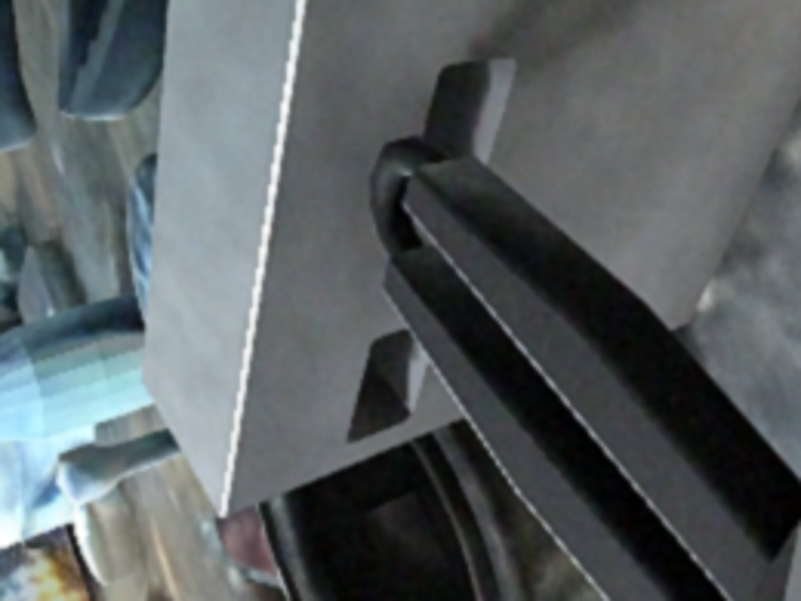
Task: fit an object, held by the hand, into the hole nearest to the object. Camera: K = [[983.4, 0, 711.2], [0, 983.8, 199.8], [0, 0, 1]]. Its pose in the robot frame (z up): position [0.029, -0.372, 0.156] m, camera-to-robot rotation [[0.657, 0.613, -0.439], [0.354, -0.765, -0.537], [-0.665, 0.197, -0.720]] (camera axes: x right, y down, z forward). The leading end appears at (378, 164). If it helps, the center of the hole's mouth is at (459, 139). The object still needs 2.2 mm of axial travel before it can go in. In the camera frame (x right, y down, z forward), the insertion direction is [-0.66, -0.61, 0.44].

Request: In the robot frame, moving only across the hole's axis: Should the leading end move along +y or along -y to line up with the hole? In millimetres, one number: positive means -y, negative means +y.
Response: 1
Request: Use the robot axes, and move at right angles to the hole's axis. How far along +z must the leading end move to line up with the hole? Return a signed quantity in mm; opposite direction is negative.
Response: -11
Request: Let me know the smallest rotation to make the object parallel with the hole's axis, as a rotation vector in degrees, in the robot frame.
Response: [0, 0, 0]
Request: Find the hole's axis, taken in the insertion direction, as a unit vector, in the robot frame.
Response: [-1.00, 0.00, 0.00]
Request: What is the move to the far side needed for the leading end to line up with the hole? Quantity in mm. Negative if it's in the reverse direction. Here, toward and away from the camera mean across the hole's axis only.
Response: 8
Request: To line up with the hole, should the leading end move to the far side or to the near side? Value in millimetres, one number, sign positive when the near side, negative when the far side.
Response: -8
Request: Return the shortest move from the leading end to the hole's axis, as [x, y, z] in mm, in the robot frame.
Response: [0.0, -0.6, -11.4]
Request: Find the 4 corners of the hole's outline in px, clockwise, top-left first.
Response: (439, 65), (519, 56), (476, 202), (401, 220)
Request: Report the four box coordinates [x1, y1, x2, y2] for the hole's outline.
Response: [401, 56, 519, 220]
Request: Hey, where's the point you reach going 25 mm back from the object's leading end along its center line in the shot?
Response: (517, 325)
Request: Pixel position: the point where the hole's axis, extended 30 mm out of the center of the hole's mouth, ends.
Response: (622, 315)
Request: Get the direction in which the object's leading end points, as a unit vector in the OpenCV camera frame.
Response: [-0.66, -0.61, 0.44]
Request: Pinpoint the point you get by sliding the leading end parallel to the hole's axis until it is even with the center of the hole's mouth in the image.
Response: (368, 152)
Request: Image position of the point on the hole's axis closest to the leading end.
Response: (470, 151)
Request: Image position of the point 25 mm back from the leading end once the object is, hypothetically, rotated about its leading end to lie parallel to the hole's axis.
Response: (516, 325)
